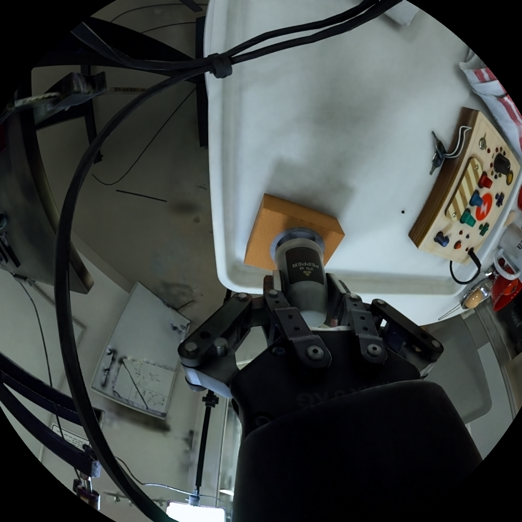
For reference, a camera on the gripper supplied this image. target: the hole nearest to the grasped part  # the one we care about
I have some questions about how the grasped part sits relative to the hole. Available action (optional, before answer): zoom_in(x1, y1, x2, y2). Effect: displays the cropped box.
zoom_in(180, 160, 370, 350)
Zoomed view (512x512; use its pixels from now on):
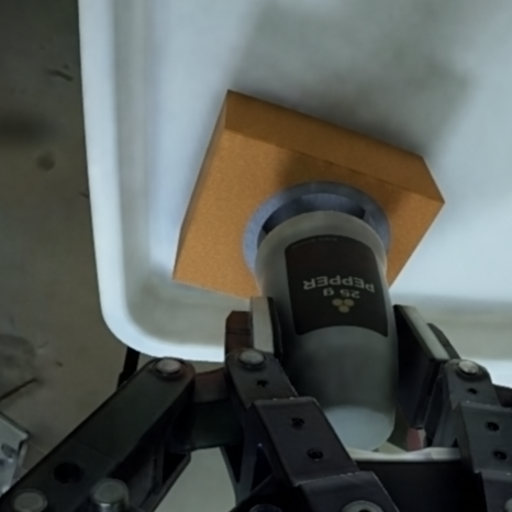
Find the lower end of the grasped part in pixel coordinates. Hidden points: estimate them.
(320, 264)
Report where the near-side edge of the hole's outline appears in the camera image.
(309, 194)
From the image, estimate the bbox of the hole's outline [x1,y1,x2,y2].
[256, 193, 377, 290]
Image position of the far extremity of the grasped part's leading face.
(326, 310)
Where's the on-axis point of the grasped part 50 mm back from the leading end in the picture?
(334, 376)
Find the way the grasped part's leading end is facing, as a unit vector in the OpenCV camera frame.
[0.05, -0.65, 0.76]
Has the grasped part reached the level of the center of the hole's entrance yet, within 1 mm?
no
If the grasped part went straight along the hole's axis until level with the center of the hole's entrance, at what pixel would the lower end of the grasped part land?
(315, 230)
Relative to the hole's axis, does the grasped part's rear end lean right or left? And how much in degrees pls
left, 0.1°
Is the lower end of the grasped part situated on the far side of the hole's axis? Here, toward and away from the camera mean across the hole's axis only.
no
